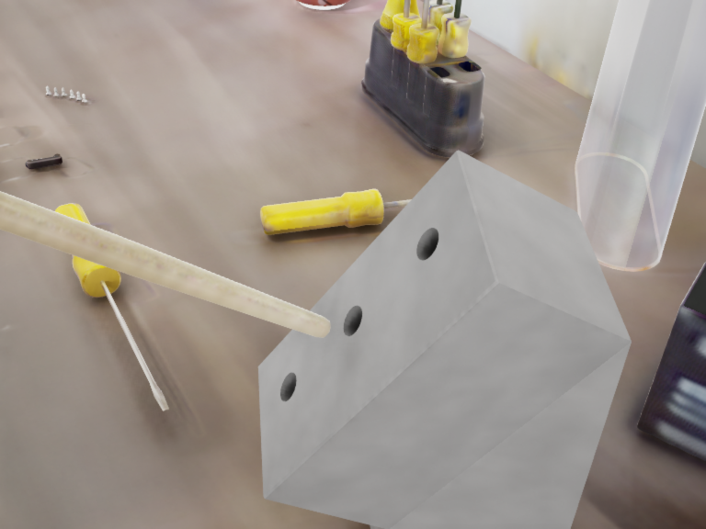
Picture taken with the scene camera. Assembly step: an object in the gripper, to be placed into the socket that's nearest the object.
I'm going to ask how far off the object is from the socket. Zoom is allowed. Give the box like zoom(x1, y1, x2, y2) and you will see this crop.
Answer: zoom(240, 270, 390, 420)
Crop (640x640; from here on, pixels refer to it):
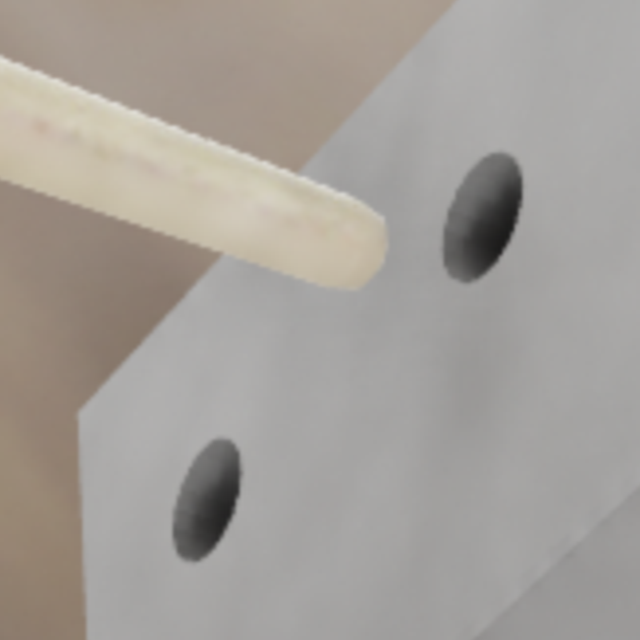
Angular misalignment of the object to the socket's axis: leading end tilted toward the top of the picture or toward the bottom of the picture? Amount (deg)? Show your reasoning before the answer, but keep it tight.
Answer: Leading end at (376, 255)
20 mm back along its center line: (84, 149)
If it were straight, that would be at (85, 149)
The difference has a component of 0.1 px toward the top of the picture
At about 17.56 px/mm, that's 0.1 / 17.56 = 0.0 mm
Its back end leans asin(0.0 / 20) = 0° that way
=> 0°
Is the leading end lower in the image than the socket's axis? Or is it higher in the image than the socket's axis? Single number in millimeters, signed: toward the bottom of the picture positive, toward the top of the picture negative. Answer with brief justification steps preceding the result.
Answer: Leading end at (376, 255), socket at (481, 217)
Gap along the axis ≈ 6.4 mm
Pushed straight in, it lands at (464, 288)
Its miss has a component of 72.5 px toward the bottom of the picture
Scale that way ≈ 16.57 px/mm
Offset = 72.5 / 16.57 = 4.4 mm
=> 4.4
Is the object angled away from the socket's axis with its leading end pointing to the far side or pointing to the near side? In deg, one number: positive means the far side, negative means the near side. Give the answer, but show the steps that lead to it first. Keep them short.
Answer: Leading end at (376, 255)
20 mm back along its center line: (84, 149)
If it were straight, that would be at (85, 149)
The difference has a component of 1.2 px to the far side
At about 6.96 px/mm, that's 1.2 / 6.96 = 0.2 mm
Its back end leans asin(0.2 / 20) = 1° that way, so its leading end points to the near side
=> -1
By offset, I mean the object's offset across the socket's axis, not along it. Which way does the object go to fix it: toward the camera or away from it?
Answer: Away from the camera, 1.0 mm.
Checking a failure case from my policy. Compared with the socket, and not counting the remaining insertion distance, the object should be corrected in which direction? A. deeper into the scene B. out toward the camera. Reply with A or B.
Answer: A
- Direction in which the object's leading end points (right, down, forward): [0.82, 0.34, 0.46]
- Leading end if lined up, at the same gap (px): (394, 184)
